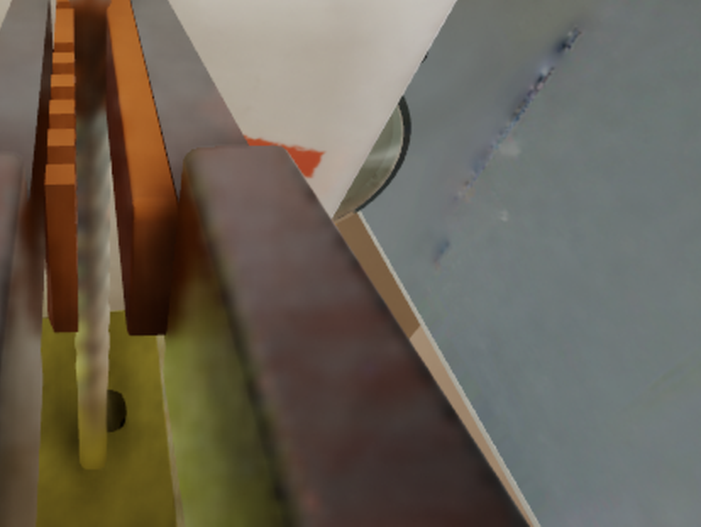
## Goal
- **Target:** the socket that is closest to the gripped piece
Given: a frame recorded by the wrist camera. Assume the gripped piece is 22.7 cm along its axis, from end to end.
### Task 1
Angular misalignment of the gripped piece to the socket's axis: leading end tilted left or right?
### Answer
left

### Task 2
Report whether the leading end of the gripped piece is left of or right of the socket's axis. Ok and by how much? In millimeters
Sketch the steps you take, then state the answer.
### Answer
Leading end at (93, 456), socket at (109, 410)
Gap along the axis ≈ 3.3 mm
Pushed straight in, it lands at (96, 457)
Its miss has a component of 13.8 px left
Scale that way ≈ 4.86 px/mm
Offset = 13.8 / 4.86 = 2.8 mm
Answer: left, 2.8 mm

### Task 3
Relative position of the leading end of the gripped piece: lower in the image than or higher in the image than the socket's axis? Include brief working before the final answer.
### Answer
Leading end at (93, 456), socket at (109, 410)
Gap along the axis ≈ 3.3 mm
Pushed straight in, it lands at (96, 457)
Its miss has a component of 46.7 px down in the image
Scale that way ≈ 6.11 px/mm
Offset = 46.7 / 6.11 = 7.6 mm
Answer: lower

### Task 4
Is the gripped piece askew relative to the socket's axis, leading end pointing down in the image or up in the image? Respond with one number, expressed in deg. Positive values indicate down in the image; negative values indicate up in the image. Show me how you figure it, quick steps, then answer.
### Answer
Leading end at (93, 456)
50 mm back along its center line: (92, 269)
If it were straight, that would be at (16, 421)
The difference has a component of 156.1 px up in the image
At about 7.98 px/mm, that's 156.1 / 7.98 = 19.6 mm
Its back end leans asin(19.6 / 50) = 23° that way, so its leading end points down in the image
Answer: 23

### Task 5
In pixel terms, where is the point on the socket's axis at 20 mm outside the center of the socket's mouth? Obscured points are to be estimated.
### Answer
(90, 393)

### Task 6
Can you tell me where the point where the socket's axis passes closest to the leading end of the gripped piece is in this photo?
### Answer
(106, 408)
